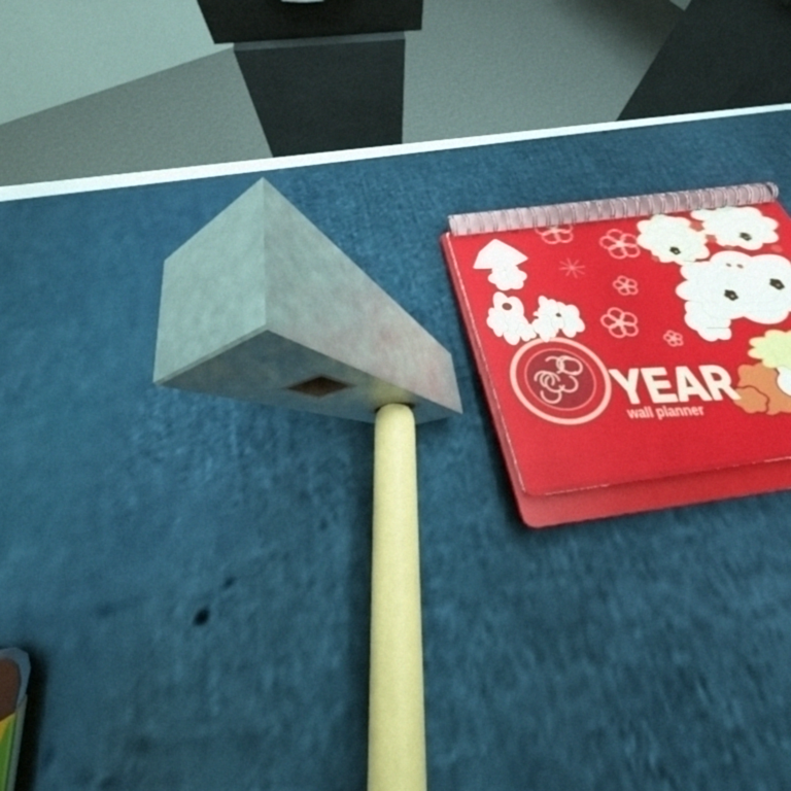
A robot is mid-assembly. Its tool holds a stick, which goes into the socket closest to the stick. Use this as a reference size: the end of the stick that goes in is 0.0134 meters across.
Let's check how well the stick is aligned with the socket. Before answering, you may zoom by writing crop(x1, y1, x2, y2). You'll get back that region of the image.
crop(320, 380, 520, 580)
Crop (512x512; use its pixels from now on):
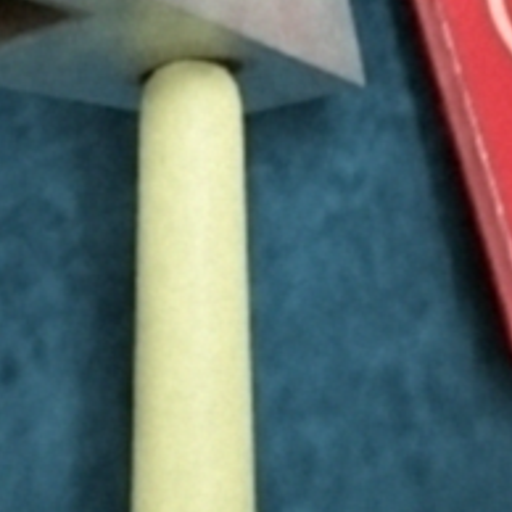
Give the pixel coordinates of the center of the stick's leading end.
(190, 63)
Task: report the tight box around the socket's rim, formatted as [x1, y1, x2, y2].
[136, 57, 244, 86]
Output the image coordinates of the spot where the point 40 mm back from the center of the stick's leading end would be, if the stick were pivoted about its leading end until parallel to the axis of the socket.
(235, 384)
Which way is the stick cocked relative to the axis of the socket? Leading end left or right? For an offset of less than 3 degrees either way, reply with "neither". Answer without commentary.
Right
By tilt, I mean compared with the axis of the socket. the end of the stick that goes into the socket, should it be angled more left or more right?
left
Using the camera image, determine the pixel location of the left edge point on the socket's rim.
(136, 80)
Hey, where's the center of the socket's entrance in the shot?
(190, 73)
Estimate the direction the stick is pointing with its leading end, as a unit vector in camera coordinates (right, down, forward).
[-0.01, -0.96, 0.27]
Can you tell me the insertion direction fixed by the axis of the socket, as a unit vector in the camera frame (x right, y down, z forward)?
[-0.14, -0.95, 0.27]
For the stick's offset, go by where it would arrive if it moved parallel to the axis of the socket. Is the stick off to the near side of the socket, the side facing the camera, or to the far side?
near
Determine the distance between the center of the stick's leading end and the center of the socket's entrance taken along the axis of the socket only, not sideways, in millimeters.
0.1 mm
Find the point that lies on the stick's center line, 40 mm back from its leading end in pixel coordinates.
(193, 387)
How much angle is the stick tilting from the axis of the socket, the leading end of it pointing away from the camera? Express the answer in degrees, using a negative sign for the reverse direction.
-0.2
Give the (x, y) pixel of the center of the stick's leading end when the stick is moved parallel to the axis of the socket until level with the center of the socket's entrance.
(190, 62)
